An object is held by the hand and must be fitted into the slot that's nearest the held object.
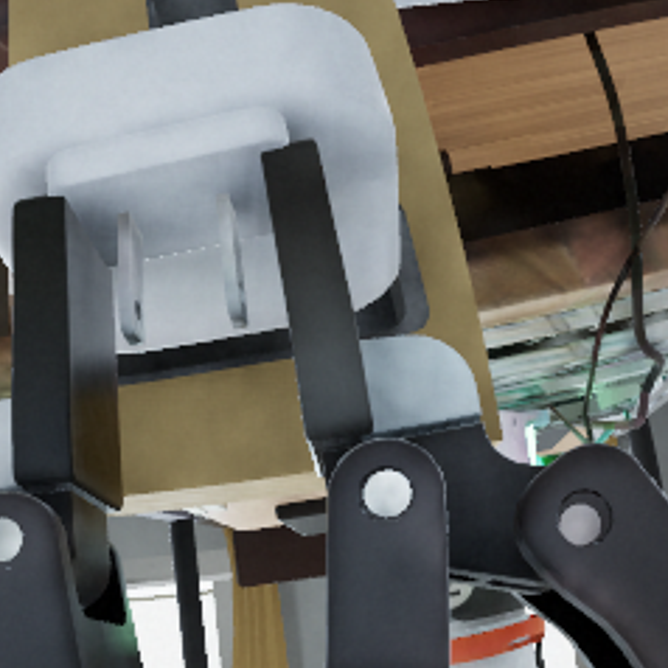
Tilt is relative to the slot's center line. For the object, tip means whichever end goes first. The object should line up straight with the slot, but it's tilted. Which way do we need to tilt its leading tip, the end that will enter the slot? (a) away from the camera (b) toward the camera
a
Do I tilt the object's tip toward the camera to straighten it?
No.
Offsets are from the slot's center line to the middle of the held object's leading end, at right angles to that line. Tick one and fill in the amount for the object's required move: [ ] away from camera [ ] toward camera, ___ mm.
Away from camera, 2.6 mm
